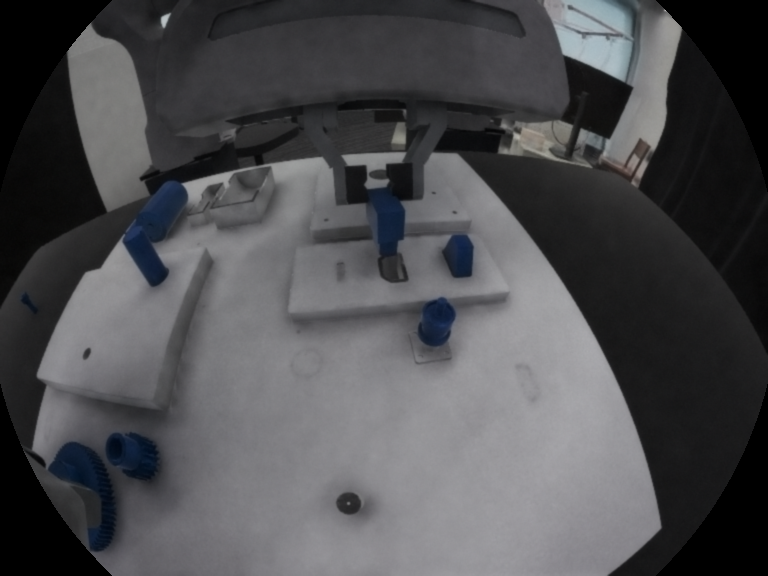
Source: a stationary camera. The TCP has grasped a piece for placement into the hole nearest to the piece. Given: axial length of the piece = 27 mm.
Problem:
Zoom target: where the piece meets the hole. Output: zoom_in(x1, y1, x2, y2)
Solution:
zoom_in(310, 170, 460, 320)
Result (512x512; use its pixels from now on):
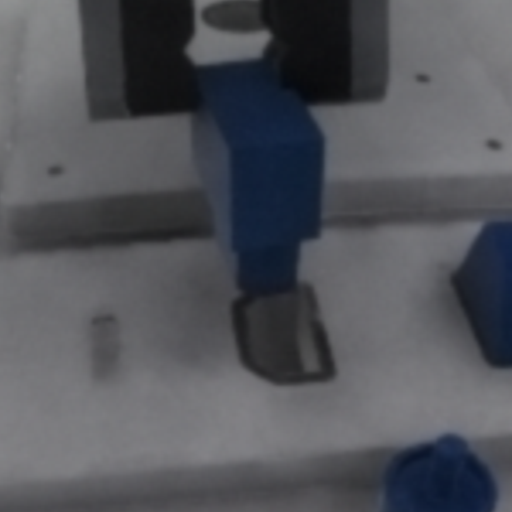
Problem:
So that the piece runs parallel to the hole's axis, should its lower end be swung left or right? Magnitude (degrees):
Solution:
Right, 1 degree
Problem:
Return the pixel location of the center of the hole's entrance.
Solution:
(280, 330)
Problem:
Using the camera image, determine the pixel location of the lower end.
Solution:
(251, 256)
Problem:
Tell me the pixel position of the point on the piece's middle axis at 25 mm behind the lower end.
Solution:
(257, 113)
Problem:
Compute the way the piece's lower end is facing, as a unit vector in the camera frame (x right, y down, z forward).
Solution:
[-0.03, 0.64, 0.77]
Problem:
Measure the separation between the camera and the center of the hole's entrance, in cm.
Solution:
14.7 cm
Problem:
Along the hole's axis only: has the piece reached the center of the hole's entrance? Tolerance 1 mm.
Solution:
No
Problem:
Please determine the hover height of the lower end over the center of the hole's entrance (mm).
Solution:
15.0 mm
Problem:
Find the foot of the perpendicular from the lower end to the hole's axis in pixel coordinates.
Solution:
(283, 257)
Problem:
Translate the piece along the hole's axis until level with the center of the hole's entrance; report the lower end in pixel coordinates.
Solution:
(249, 329)
